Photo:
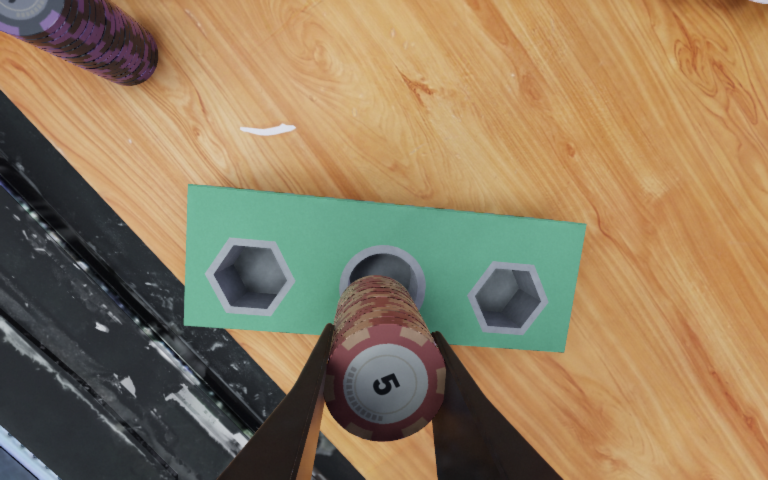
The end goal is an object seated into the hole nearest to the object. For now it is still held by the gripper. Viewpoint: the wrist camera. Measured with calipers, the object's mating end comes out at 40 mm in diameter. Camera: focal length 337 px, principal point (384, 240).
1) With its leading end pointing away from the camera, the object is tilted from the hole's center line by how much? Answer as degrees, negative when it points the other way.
0.1
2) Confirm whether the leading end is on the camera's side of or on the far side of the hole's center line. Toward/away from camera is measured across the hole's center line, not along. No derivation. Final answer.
Far side
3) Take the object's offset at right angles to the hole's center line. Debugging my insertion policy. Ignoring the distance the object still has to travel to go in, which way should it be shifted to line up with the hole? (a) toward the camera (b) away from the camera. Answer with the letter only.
a
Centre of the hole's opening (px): (382, 288)
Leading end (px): (375, 312)
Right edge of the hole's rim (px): (417, 283)
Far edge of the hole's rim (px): (387, 322)
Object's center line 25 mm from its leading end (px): (378, 332)
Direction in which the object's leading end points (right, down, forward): [-0.07, -0.12, 0.99]
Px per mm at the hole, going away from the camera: 1.7
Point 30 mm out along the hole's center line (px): (386, 305)
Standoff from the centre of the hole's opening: 22.2 mm
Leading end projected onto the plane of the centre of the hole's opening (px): (374, 299)
